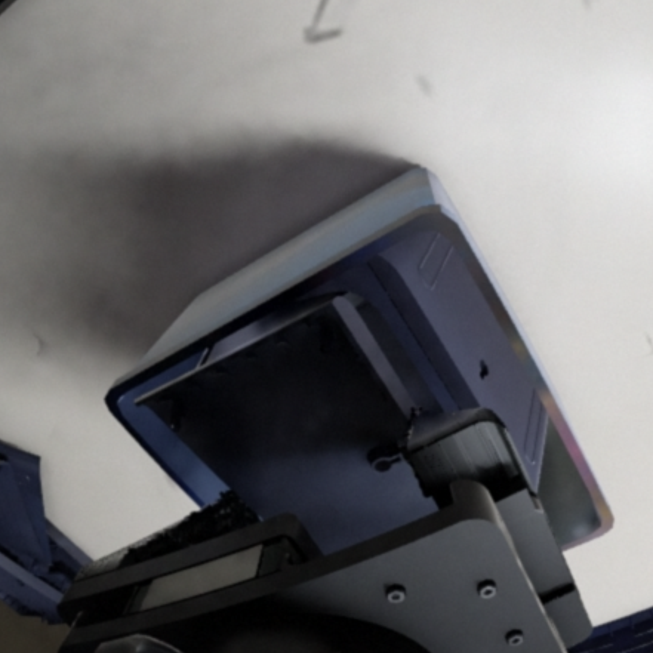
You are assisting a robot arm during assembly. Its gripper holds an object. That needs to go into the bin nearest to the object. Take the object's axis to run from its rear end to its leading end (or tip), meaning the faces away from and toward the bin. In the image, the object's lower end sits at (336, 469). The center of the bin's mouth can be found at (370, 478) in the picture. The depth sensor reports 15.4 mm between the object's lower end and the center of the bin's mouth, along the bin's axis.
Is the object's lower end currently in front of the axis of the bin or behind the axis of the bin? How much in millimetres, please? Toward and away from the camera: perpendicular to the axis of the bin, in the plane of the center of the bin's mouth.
17.3 mm in front
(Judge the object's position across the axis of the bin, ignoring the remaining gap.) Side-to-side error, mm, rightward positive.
-13.3 mm
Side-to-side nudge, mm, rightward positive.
13.3 mm
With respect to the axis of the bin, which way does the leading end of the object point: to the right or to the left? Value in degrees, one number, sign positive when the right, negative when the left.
-13
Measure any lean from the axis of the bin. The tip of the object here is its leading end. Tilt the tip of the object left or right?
Right
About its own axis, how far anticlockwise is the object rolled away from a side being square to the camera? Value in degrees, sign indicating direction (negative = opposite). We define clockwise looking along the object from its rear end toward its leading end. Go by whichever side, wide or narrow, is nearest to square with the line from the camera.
22
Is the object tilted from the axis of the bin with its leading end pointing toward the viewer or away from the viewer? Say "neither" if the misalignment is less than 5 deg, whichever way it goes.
neither
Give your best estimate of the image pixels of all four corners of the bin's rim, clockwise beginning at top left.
(110, 398), (439, 219), (607, 526), (329, 615)
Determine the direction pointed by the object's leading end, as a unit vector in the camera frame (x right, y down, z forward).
[-0.11, -0.47, 0.87]
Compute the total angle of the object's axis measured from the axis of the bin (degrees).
14
